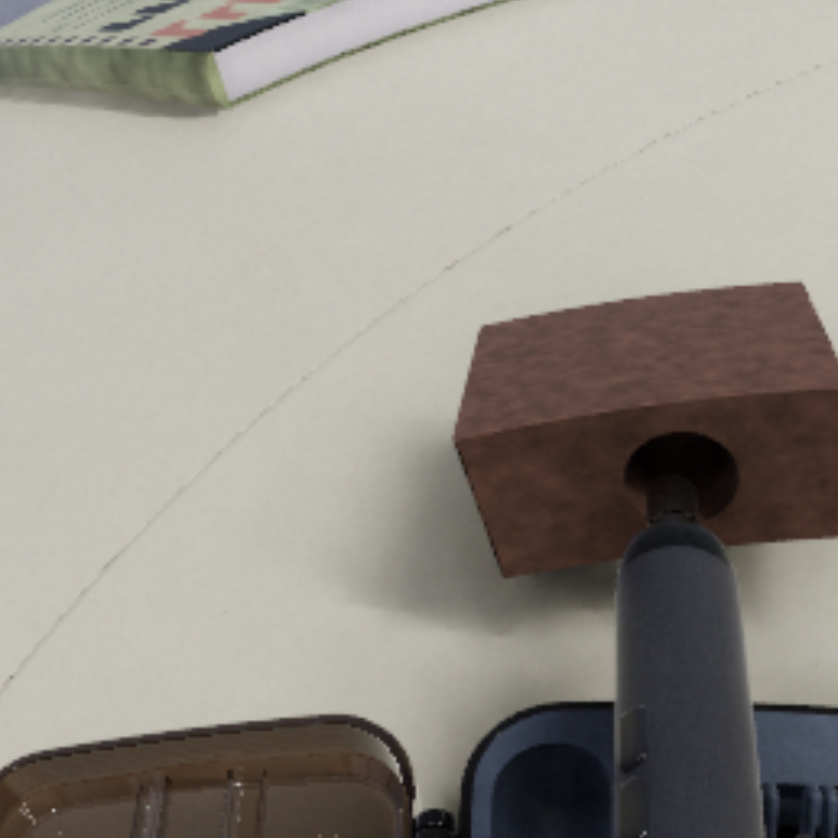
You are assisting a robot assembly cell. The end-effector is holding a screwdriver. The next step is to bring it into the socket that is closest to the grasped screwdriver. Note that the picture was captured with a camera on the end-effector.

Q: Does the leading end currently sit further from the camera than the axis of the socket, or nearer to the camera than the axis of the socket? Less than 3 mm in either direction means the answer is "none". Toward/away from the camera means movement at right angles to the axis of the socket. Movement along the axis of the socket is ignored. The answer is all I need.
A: none
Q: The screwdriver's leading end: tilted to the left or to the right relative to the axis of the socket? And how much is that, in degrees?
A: Right, 1 deg
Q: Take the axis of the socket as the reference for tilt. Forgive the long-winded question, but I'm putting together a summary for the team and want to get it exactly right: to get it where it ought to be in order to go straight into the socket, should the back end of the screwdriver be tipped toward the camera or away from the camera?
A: Toward
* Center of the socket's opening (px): (681, 479)
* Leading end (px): (671, 492)
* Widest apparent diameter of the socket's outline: 116 px
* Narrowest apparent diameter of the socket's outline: 93 px
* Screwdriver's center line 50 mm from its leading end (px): (684, 726)
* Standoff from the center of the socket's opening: 0.48 cm
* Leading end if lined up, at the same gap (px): (683, 495)
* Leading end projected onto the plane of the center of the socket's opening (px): (669, 477)
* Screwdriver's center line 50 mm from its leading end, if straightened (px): (689, 712)
